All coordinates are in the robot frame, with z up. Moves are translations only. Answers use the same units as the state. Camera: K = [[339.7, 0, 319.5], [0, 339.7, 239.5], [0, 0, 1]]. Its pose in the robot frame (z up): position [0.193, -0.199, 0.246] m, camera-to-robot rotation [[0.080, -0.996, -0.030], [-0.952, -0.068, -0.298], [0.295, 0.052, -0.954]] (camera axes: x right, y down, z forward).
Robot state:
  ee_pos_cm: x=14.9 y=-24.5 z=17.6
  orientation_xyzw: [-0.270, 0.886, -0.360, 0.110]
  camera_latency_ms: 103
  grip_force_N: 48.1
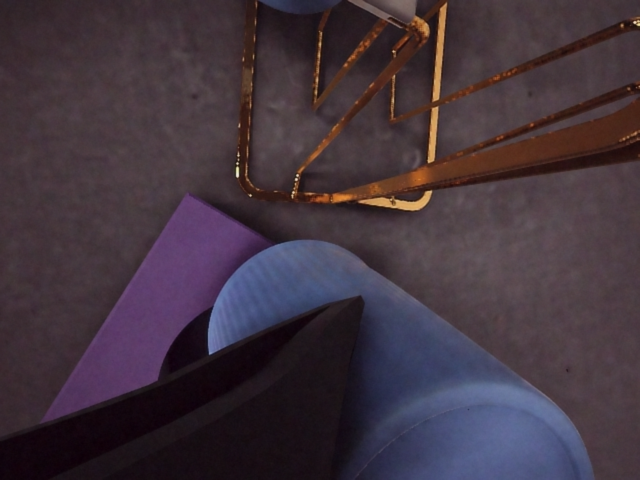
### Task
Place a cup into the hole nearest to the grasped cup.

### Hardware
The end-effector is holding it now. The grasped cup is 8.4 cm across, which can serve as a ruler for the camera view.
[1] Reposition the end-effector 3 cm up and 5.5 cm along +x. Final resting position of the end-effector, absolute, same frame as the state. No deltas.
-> x=20.4 y=-24.5 z=20.6
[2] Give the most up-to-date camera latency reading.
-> 103 ms
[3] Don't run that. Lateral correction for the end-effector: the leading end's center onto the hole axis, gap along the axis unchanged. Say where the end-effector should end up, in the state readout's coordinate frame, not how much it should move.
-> x=12.0 y=-22.6 z=17.6
